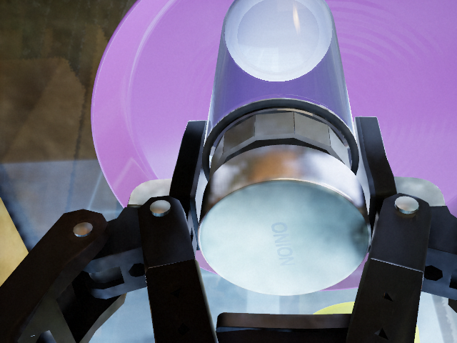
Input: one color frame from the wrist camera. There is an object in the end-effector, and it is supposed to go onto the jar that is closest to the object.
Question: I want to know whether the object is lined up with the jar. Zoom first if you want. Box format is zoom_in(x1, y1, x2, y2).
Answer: zoom_in(170, 90, 420, 340)
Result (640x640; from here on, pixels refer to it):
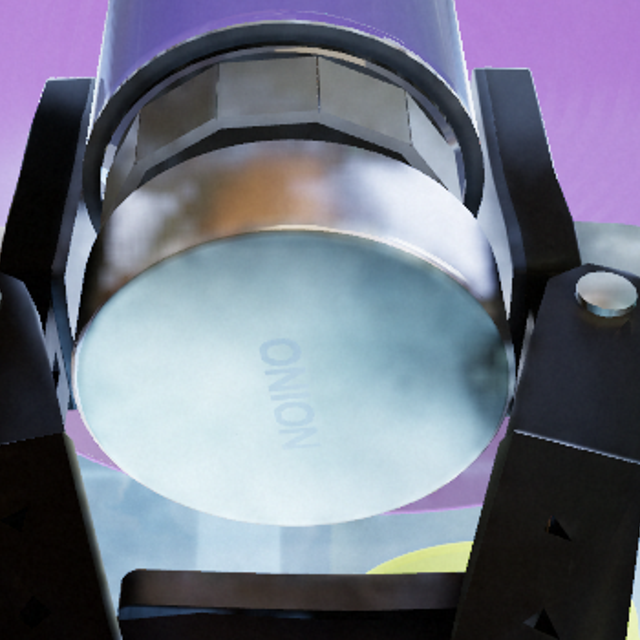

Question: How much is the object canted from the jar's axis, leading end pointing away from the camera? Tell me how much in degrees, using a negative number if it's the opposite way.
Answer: 1

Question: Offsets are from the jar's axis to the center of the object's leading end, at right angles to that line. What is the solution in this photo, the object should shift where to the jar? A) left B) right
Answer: A

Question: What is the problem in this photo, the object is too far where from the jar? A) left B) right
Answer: B

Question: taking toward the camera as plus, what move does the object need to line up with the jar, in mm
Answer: +6 mm

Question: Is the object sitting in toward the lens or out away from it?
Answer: out
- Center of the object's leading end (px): x=288, y=303
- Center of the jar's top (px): x=281, y=254
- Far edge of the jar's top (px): x=283, y=377
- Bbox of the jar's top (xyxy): [101, 110, 465, 376]
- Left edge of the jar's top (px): x=100, y=256
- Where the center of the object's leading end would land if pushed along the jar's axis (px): x=288, y=297
